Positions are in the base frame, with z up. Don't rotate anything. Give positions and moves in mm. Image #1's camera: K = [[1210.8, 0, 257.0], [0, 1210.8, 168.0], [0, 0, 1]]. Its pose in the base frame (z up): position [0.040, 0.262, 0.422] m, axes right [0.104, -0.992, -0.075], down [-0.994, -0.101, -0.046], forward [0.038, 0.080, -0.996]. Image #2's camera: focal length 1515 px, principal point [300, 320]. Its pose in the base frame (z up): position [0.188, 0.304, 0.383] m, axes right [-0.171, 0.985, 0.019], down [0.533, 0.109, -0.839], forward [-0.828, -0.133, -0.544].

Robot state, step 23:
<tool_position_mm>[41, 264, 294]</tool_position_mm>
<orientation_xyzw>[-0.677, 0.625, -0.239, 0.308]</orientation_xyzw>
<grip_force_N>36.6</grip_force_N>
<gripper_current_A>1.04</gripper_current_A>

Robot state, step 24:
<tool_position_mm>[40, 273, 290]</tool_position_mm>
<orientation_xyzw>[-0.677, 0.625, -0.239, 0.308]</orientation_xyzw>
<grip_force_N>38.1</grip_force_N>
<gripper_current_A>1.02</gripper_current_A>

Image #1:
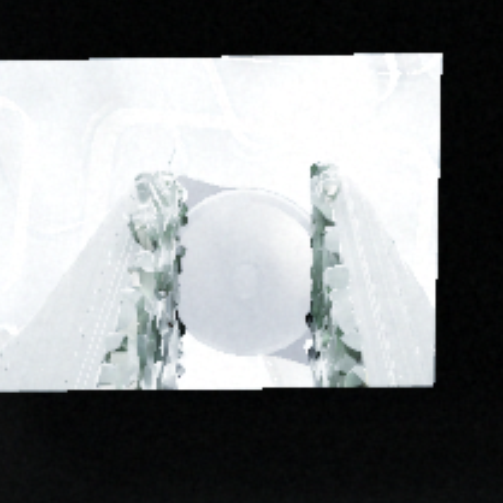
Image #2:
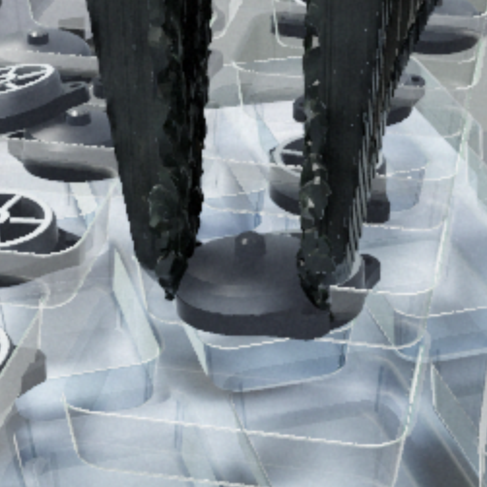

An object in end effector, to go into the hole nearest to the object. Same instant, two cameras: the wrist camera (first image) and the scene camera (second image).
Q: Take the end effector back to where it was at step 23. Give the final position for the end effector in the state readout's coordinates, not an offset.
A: [41, 264, 294]

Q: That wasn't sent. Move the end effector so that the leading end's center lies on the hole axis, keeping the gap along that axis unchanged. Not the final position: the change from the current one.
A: [4, 0, 0]

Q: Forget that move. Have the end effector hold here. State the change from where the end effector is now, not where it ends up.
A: [0, 0, 0]
